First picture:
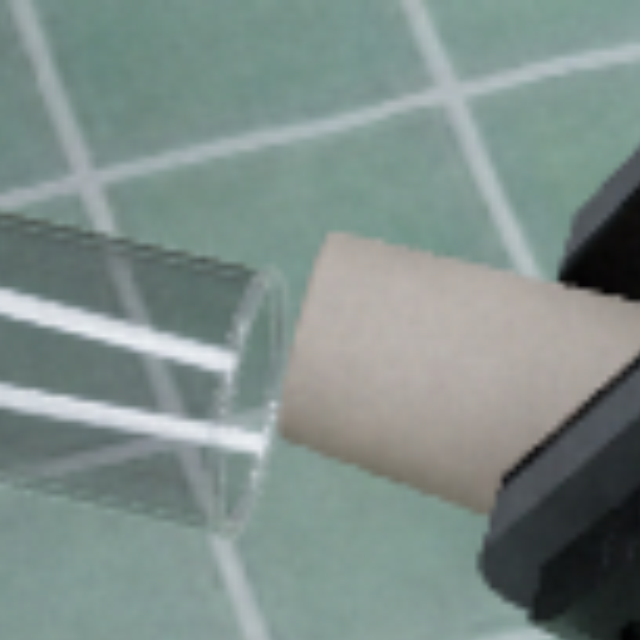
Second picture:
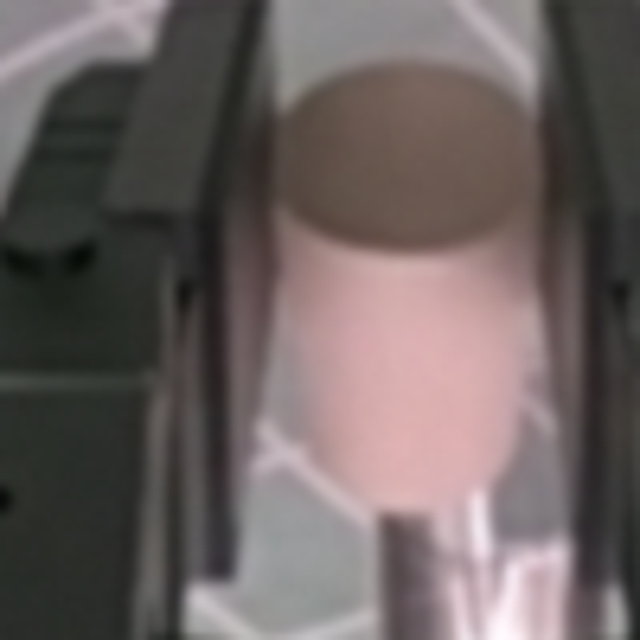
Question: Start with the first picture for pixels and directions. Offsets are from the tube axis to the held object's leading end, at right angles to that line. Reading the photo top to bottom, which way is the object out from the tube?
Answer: Toward the top
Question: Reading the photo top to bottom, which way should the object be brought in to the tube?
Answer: Toward the bottom
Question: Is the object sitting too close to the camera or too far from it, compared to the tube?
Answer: Too far
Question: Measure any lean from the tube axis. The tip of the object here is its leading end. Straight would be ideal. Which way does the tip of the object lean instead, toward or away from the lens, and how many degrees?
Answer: Toward the lens, 6°
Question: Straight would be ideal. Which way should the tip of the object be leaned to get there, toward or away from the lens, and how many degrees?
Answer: Away from the lens, 6°
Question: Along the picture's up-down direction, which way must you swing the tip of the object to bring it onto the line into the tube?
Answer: Downward
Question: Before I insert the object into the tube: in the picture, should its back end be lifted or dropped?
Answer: Lifted
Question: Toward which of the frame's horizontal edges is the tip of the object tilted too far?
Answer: Toward the top edge
